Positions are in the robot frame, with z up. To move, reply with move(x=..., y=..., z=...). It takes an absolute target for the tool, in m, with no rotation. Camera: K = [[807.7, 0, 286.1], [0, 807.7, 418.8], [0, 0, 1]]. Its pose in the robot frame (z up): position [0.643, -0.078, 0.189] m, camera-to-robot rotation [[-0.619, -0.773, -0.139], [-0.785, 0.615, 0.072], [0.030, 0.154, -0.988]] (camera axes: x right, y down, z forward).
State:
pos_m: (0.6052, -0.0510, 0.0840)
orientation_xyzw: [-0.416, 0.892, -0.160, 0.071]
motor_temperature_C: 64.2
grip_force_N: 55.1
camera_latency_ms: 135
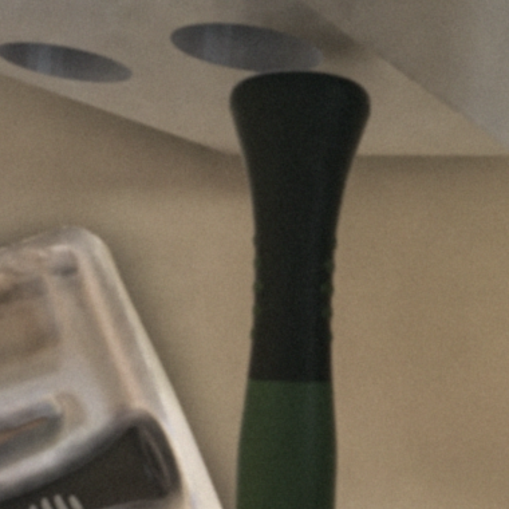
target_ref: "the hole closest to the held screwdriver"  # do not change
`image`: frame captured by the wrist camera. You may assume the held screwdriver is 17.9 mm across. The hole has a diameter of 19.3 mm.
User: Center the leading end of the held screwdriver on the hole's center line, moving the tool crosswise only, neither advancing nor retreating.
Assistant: move(x=0.6102, y=-0.0459, z=0.0831)
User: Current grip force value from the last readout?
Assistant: 55.1 N
